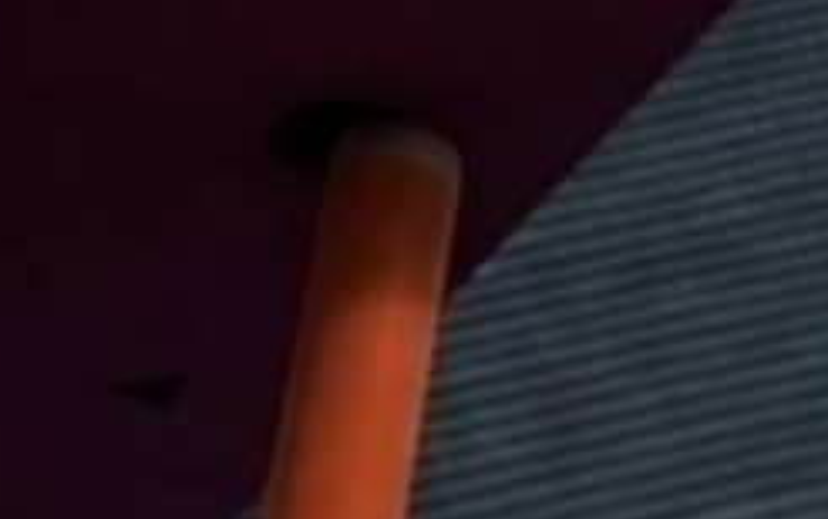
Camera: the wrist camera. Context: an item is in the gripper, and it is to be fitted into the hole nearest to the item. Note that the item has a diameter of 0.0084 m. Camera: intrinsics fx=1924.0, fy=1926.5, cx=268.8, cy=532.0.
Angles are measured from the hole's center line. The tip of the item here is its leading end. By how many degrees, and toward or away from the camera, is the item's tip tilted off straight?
2.2 degrees, away from the camera.

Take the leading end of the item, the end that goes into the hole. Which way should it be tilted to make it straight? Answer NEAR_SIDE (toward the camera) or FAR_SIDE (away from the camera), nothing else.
NEAR_SIDE

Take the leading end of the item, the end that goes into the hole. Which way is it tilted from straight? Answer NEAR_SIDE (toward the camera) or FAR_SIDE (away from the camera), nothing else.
FAR_SIDE

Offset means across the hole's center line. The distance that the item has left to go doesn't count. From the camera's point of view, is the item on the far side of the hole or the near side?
The near side

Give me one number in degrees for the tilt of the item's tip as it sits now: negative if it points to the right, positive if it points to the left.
-14.8°

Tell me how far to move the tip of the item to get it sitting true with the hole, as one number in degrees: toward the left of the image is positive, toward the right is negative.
14.8°

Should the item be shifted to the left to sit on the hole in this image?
Yes

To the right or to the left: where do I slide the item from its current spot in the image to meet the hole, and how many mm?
To the left, 3.8 mm
